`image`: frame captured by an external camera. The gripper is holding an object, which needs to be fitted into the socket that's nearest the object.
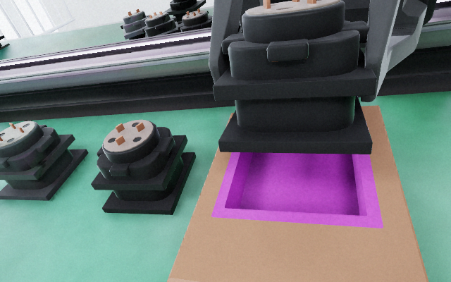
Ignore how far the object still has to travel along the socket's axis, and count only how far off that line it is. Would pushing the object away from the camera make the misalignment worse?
Yes

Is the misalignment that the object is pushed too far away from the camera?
Yes

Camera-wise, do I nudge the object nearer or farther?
nearer

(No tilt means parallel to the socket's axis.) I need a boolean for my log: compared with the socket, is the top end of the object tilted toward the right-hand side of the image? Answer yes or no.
yes

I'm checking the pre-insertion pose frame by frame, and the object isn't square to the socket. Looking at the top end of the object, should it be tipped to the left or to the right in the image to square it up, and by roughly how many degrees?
To the left, about 3°

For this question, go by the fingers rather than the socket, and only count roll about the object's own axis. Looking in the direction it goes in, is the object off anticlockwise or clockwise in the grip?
anticlockwise

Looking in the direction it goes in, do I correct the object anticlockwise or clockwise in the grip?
clockwise

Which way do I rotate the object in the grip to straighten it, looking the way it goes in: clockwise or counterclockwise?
clockwise

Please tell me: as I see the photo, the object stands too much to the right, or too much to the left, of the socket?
Too much to the right

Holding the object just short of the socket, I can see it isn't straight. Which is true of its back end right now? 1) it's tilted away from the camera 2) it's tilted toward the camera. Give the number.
1

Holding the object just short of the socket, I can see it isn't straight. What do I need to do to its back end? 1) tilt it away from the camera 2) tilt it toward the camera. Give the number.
2

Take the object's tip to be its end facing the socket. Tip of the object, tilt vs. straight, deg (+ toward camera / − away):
10°
